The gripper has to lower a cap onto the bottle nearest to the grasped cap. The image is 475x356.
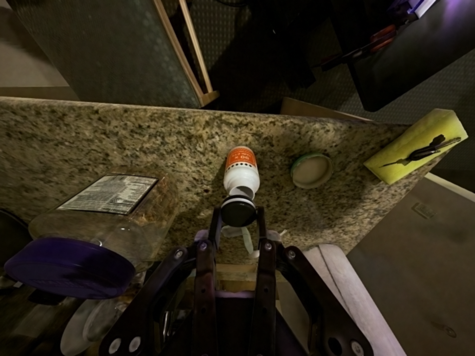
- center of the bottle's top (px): (241, 195)
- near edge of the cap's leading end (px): (237, 194)
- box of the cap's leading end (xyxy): [220, 194, 255, 218]
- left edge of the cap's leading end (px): (221, 207)
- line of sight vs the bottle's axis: 41.5°
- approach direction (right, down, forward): [0.01, -0.56, 0.83]
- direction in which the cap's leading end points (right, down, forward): [0.00, -0.58, 0.82]
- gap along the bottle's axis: 15 mm
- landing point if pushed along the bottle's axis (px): (238, 198)
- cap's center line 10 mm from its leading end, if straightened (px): (238, 213)
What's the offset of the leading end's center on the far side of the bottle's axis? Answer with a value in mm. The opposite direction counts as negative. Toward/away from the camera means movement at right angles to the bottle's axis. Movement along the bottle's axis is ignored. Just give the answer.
5
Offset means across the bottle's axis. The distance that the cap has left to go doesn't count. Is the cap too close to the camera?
No.
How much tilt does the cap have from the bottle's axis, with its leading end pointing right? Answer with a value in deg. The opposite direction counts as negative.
-0.4
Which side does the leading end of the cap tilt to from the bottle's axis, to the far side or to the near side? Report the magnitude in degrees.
near side, 0.9°
